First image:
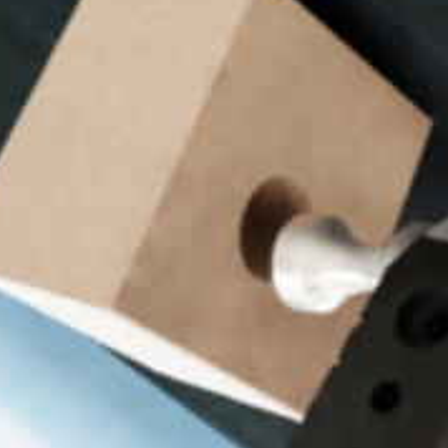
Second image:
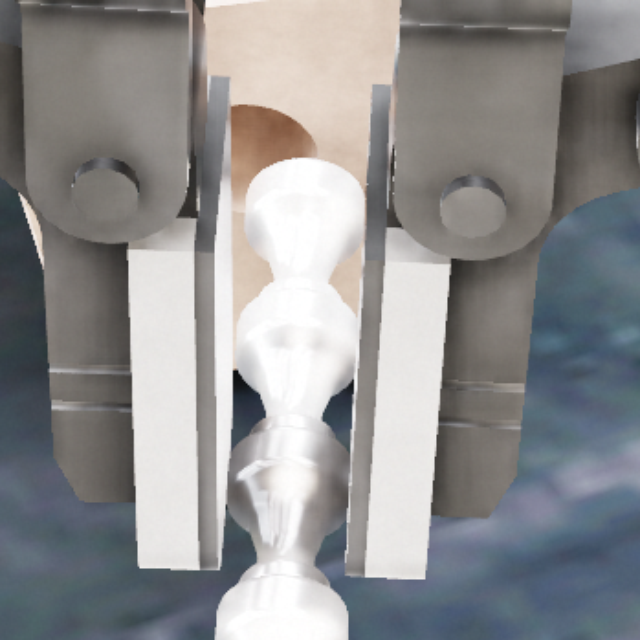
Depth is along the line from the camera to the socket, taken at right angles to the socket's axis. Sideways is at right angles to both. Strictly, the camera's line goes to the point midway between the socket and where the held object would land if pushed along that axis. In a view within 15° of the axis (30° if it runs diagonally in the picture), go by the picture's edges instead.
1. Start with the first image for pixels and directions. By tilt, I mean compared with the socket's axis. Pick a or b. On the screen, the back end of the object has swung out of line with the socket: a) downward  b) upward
b

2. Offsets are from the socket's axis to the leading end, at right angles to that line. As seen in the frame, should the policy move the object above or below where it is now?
Above

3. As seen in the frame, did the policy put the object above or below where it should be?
Below

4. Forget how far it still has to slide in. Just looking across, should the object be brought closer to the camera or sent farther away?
farther away

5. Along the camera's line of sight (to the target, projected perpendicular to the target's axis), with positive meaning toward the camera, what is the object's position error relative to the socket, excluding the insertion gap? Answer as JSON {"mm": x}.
{"mm": 8.4}
